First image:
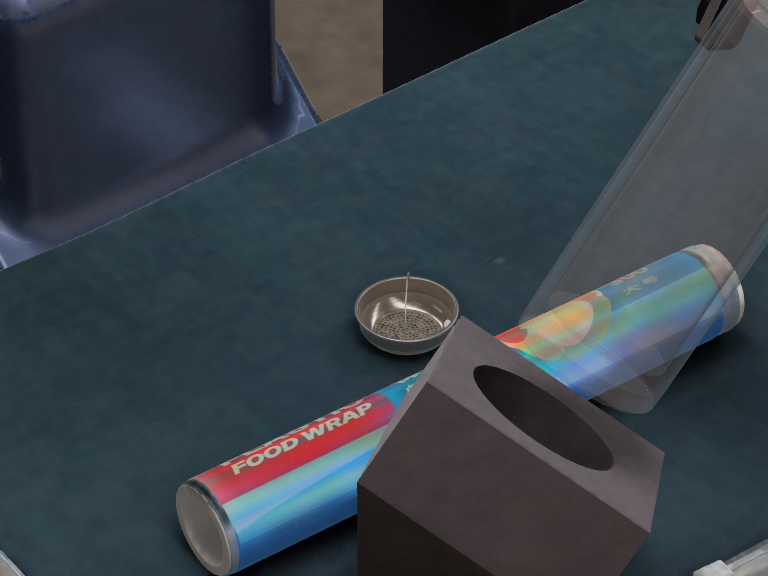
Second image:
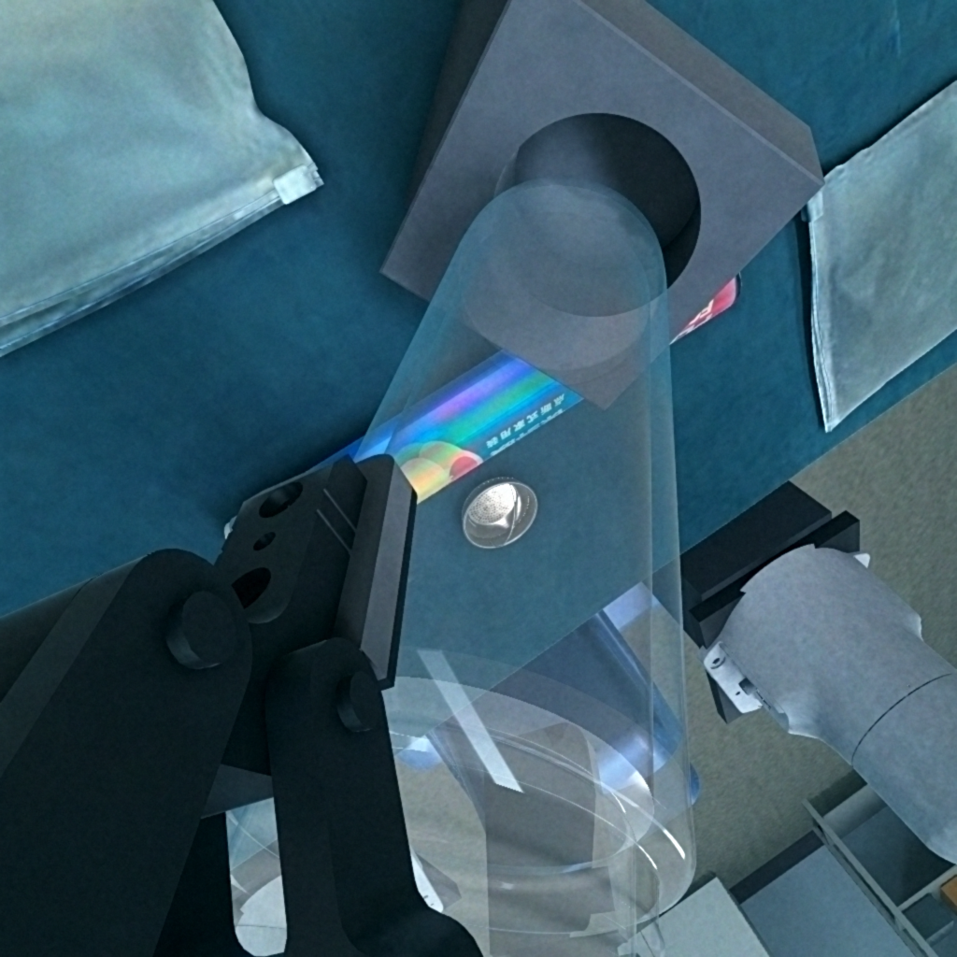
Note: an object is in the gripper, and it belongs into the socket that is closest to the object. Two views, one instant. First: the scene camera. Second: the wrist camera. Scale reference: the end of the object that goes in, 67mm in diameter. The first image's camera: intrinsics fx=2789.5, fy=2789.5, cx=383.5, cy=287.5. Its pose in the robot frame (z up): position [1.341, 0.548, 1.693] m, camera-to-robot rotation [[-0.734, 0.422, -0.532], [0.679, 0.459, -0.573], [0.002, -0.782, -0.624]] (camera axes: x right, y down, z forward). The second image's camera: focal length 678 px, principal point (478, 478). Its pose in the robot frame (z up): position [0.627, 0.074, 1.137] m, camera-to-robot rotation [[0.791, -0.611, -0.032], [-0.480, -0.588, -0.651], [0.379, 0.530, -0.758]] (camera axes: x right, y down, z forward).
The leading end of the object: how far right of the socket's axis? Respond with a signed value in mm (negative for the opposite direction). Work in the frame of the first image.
1.3
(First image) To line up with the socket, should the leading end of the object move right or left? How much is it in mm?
left, 1.3 mm
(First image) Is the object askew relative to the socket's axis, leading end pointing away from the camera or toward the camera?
away
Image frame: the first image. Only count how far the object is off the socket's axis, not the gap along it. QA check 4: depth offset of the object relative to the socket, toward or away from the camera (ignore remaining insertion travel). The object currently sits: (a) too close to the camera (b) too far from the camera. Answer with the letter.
b
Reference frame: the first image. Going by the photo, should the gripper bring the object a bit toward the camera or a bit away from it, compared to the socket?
A bit toward the camera, 10.3 mm.
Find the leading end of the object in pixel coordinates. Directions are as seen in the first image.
(585, 364)
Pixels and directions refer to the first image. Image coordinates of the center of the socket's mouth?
(543, 417)
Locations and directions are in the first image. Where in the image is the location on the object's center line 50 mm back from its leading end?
(649, 268)
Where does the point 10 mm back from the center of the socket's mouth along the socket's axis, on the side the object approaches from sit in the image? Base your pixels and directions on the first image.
(557, 398)
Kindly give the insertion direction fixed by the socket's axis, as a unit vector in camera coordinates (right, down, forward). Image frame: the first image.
[-0.54, 0.80, 0.27]
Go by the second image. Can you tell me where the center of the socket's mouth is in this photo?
(592, 225)
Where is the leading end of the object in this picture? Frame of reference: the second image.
(558, 281)
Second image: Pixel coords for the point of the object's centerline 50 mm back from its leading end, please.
(540, 365)
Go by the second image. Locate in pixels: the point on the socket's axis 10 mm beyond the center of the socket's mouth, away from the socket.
(588, 238)
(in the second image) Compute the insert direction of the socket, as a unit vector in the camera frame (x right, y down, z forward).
[0.24, -0.69, 0.68]
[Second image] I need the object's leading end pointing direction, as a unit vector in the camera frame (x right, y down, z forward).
[0.18, -0.66, 0.73]
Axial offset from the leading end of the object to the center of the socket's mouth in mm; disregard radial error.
25.9 mm
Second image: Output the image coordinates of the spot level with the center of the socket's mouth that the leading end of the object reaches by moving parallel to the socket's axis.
(570, 245)
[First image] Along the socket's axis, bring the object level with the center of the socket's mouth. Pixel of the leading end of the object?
(550, 413)
